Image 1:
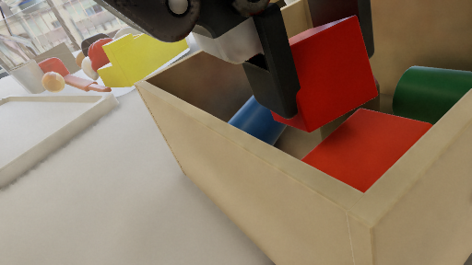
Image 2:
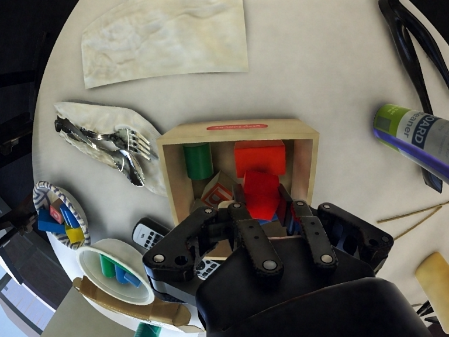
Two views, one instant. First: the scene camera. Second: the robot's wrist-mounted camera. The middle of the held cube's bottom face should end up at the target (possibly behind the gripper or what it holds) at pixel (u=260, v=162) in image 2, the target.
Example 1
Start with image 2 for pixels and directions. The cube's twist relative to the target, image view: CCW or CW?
CW
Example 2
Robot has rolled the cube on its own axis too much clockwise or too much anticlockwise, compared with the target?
clockwise
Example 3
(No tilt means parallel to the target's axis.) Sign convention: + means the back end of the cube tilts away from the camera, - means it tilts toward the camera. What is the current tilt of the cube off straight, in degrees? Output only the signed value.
+14
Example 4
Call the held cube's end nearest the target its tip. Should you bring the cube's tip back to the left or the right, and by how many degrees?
The left, 5°
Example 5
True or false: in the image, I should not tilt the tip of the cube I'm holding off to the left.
False
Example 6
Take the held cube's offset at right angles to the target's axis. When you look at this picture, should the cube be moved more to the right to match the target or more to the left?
right
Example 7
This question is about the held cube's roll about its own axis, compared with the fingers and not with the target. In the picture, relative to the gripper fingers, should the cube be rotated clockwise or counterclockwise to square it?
It should be rotated counterclockwise.
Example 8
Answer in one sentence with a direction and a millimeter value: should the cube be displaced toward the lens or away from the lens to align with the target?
It should be displaced 17 mm toward the lens.
